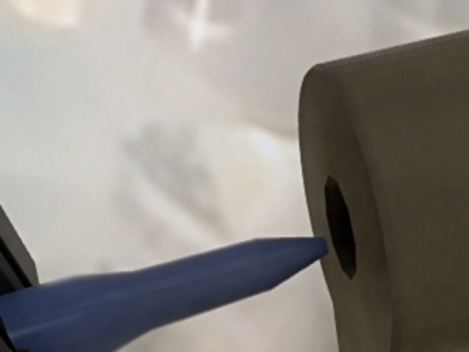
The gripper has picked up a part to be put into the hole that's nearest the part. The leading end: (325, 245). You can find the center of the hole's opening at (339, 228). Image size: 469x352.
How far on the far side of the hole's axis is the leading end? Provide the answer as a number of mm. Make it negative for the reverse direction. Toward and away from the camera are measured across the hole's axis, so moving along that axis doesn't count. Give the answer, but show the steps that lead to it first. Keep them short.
Leading end at (325, 245), hole at (339, 228)
Gap along the axis ≈ 3.2 mm
Pushed straight in, it lands at (352, 238)
Its miss has a component of 10.5 px closer to the camera
Scale that way ≈ 1.99 px/mm
Offset = 10.5 / 1.99 = 5.3 mm
Answer: -5.3
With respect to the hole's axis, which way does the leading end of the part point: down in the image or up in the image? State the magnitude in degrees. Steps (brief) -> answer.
Leading end at (325, 245)
30 mm back along its center line: (66, 324)
If it were straight, that would be at (59, 311)
The difference has a component of 14.5 px down in the image
At about 9.34 px/mm, that's 14.5 / 9.34 = 1.6 mm
Its back end leans asin(1.6 / 30) = 3° that way, so its leading end points up in the image
Answer: 3° up
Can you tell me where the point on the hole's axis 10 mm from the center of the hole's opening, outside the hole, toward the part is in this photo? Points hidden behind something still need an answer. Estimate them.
(258, 248)
